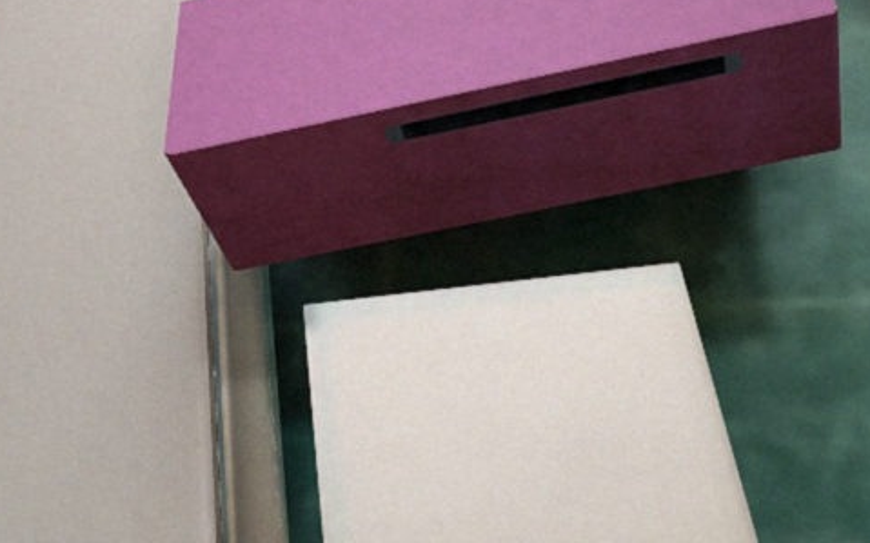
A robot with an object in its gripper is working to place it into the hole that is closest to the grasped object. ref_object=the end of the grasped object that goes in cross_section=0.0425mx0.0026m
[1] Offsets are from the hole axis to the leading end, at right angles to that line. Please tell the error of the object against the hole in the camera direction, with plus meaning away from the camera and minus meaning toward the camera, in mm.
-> -4.2 mm
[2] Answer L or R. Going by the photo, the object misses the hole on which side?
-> L
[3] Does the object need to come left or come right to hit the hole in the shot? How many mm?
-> Right, 11.5 mm
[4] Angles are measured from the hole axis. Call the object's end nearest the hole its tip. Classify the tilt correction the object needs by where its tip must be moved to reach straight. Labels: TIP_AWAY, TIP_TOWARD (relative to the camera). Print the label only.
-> TIP_AWAY
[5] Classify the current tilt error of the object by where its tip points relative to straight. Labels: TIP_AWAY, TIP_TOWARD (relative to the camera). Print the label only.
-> TIP_TOWARD
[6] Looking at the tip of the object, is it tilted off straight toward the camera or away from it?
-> Toward
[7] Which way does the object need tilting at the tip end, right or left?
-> Right
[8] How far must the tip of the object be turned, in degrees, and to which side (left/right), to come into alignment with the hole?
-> 4 degrees, right
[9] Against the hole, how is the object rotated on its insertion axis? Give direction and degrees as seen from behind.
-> Clockwise 11°
